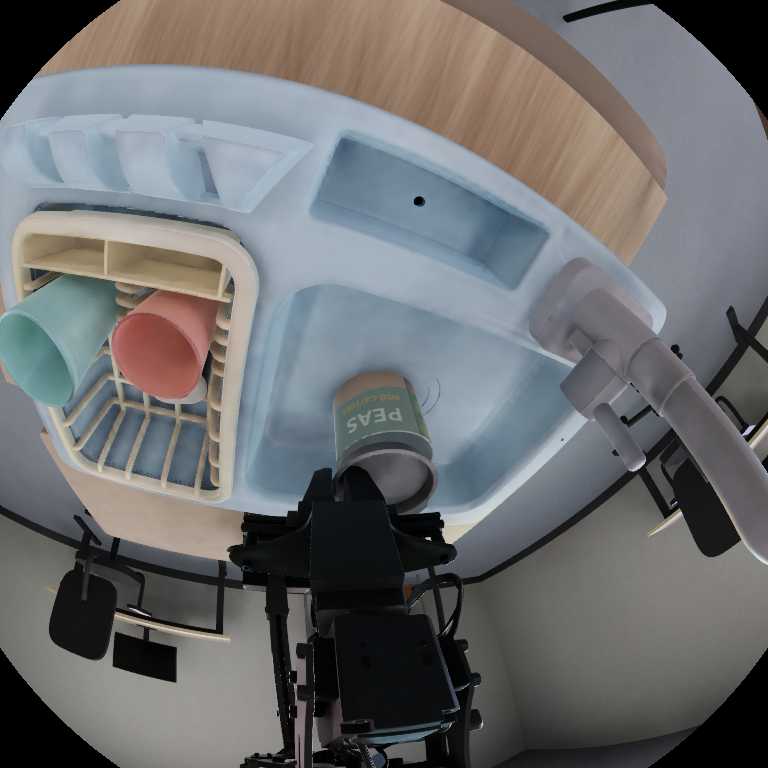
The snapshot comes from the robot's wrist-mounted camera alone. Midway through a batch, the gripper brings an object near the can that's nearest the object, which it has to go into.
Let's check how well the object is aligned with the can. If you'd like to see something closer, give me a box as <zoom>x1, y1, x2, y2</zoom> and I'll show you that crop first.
<zoom>270, 350, 470, 550</zoom>
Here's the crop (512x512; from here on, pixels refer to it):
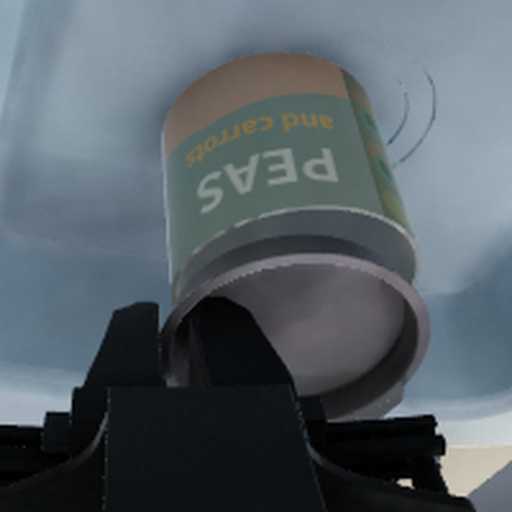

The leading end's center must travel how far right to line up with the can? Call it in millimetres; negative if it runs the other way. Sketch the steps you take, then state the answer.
Leading end at (290, 323), can at (297, 288)
Gap along the axis ≈ 6.7 mm
Pushed straight in, it lands at (286, 301)
Its miss has a component of 13.4 px left
Scale that way ≈ 3.98 px/mm
Offset = 13.4 / 3.98 = 3.4 mm
So: 3.4

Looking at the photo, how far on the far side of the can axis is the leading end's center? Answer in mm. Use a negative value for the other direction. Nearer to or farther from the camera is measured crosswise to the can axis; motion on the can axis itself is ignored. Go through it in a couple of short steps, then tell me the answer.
Leading end at (290, 323), can at (297, 288)
Gap along the axis ≈ 6.7 mm
Pushed straight in, it lands at (286, 301)
Its miss has a component of 11.7 px away from the camera
Scale that way ≈ 2.19 px/mm
Offset = 11.7 / 2.19 = 5.3 mm
So: 5.3

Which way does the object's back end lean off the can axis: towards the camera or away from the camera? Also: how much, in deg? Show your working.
If it were straight, the object would be seen about 58° from end-on
It's seen about 48° from end-on
Its back end leans 58 - 48 = 10° towards the camera, so its leading end points away from the camera
So: Towards, 10°

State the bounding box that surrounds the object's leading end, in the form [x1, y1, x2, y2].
[171, 234, 406, 396]

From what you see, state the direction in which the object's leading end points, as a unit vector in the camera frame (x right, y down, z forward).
[-0.13, -0.51, 0.85]

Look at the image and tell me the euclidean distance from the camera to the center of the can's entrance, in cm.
20.6 cm

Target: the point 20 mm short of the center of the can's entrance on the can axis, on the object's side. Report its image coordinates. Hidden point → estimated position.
(310, 356)

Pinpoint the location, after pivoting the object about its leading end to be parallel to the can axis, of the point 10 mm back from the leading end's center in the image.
(296, 358)

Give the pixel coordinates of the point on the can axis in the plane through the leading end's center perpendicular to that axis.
(301, 310)

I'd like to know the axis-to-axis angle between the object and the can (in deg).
11°
